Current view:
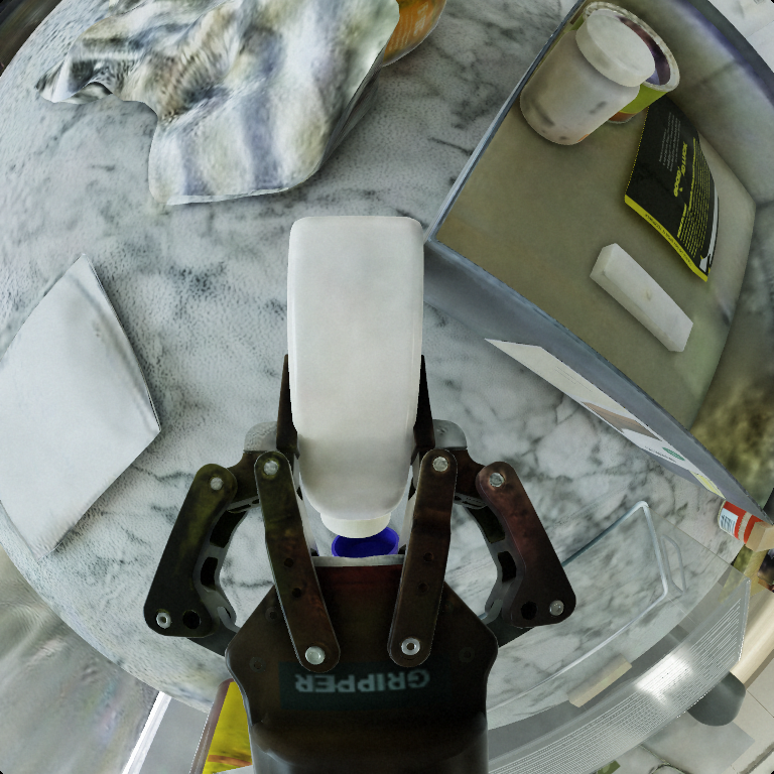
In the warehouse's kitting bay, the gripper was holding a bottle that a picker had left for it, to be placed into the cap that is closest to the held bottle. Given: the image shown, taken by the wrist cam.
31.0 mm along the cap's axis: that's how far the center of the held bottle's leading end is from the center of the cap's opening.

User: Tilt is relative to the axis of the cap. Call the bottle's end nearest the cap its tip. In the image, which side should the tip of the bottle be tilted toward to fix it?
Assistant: Right

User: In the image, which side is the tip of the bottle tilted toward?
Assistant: Left

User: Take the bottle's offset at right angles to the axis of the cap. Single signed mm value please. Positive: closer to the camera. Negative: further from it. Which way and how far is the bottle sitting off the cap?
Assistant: 16

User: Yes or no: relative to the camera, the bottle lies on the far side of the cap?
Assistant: No

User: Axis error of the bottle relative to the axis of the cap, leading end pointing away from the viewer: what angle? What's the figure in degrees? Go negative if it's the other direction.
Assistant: 13.0

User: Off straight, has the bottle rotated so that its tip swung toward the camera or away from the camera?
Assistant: Away from the camera

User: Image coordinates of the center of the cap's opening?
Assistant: (365, 543)

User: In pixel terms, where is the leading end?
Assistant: (355, 513)

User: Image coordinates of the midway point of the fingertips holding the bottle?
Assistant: (353, 363)

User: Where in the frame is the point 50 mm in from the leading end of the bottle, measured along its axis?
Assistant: (354, 427)

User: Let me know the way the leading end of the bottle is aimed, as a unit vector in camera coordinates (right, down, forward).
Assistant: [-0.04, 0.91, 0.41]

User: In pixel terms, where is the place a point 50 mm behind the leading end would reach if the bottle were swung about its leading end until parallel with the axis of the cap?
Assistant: (337, 418)

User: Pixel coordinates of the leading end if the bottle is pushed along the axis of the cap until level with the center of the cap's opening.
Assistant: (365, 560)

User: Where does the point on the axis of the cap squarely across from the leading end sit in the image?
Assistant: (355, 497)
